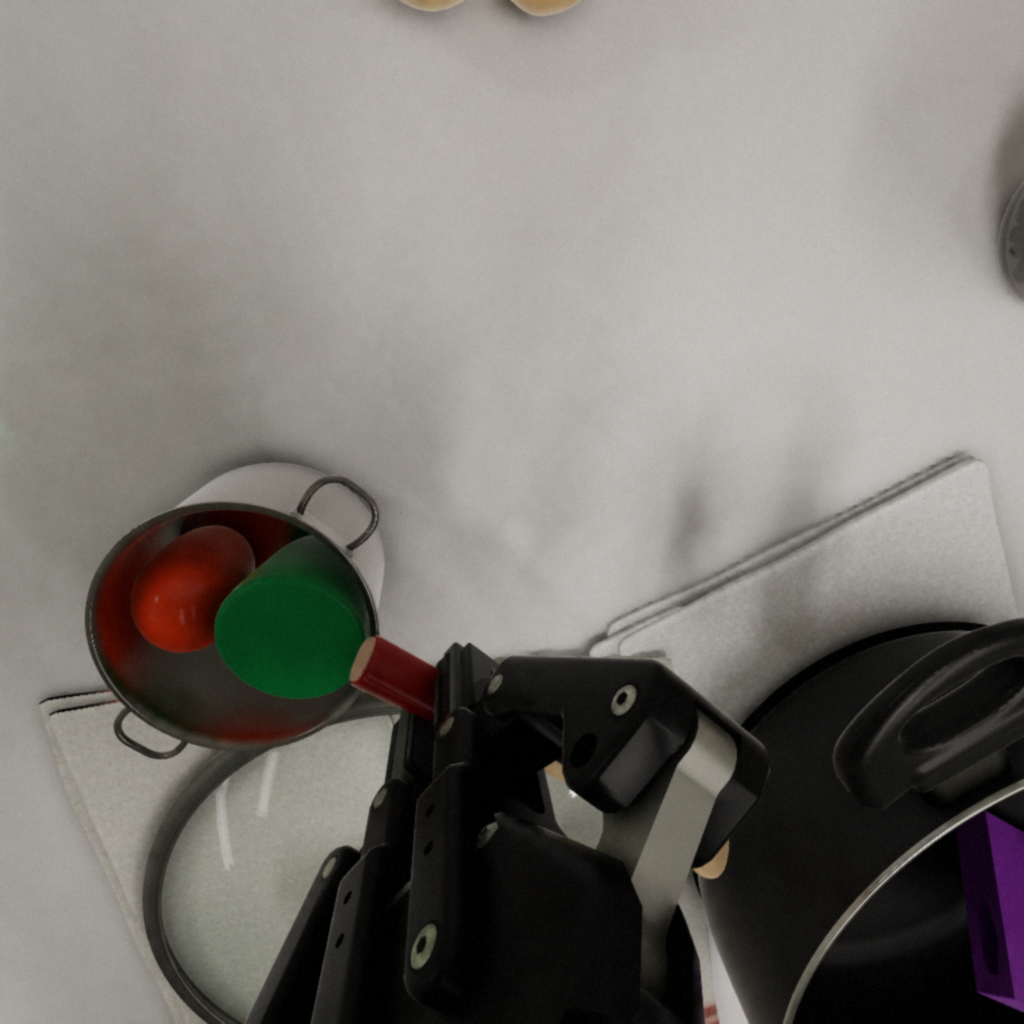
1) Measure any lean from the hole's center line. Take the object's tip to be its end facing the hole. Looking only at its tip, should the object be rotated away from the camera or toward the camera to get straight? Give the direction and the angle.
Toward the camera, 13°

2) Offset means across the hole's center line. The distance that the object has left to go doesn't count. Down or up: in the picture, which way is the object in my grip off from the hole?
down
